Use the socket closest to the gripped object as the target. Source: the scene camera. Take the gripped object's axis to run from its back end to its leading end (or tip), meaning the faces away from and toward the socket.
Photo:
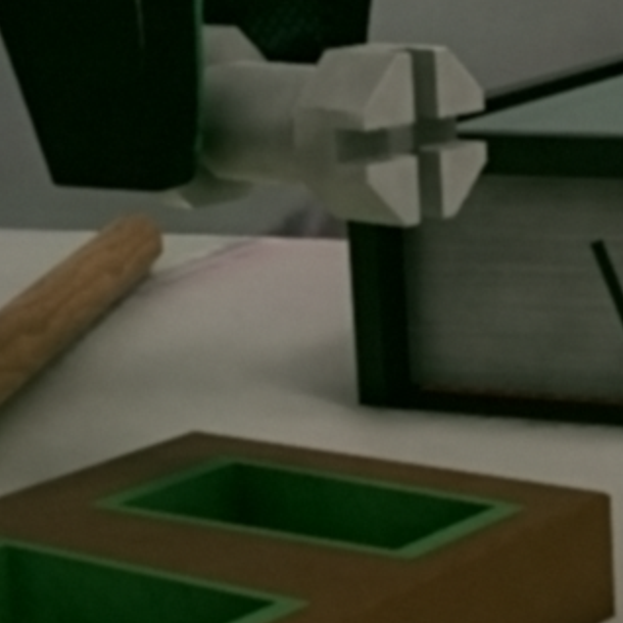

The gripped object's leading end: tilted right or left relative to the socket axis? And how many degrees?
0°
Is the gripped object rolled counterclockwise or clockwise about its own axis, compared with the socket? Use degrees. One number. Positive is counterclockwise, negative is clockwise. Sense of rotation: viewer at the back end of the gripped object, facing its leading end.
-7
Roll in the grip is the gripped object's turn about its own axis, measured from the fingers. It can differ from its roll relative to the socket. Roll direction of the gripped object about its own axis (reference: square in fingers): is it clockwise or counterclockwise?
Clockwise
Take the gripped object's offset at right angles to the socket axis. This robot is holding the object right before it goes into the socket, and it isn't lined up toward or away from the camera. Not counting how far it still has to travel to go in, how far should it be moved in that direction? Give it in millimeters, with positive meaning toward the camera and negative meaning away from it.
-7.4 mm
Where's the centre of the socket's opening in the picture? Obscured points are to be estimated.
(307, 504)
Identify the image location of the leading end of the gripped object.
(303, 213)
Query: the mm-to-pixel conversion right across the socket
7.7
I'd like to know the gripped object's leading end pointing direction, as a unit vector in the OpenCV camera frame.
[0.04, 0.97, 0.25]
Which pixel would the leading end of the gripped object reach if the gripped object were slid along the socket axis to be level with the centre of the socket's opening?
(324, 519)
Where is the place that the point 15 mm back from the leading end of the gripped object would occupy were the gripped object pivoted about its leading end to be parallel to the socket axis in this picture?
(294, 92)
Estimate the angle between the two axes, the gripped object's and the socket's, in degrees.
0
